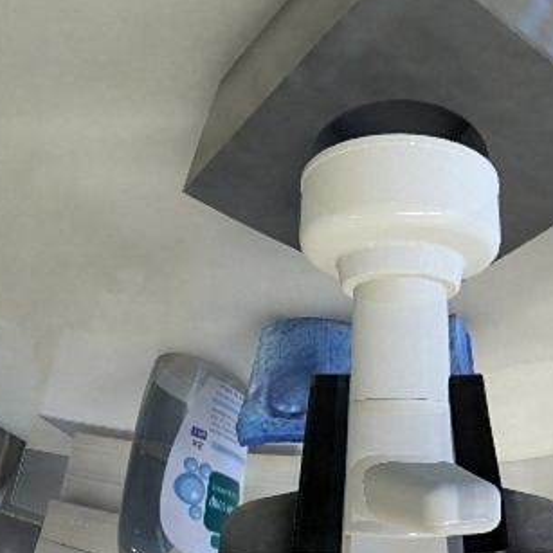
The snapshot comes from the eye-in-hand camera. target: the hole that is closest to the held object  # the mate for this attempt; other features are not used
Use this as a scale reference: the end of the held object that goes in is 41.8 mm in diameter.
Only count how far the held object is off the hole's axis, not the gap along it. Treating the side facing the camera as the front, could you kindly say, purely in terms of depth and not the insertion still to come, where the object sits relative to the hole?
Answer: In front of it

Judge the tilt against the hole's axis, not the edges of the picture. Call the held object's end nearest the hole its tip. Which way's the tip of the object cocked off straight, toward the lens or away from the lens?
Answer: Toward

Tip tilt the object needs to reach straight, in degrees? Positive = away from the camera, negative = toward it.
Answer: +12°
